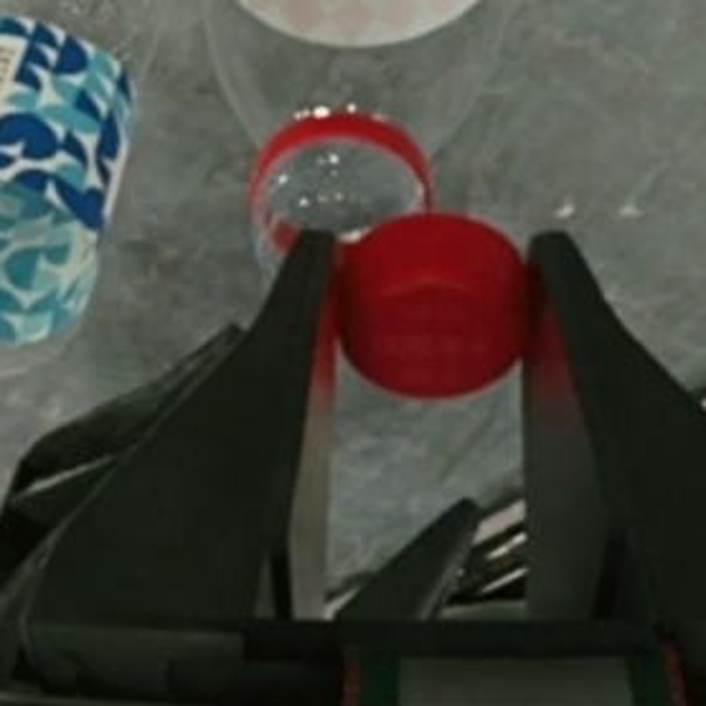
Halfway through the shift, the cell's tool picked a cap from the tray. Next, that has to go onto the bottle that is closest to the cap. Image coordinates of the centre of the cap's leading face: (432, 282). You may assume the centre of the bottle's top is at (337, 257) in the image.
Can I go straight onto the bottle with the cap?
No. Move the cap 14.3 mm left and 3.8 mm to the near side. Then push it straight on.
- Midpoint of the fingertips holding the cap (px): (432, 309)
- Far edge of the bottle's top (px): (338, 313)
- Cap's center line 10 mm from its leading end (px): (432, 331)
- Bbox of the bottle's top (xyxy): [257, 197, 417, 312]
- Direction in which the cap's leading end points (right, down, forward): [-0.03, -0.72, 0.69]
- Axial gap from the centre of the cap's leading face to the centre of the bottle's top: 1.1 mm
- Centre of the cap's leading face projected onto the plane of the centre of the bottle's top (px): (432, 277)
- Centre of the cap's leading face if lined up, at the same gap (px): (337, 262)
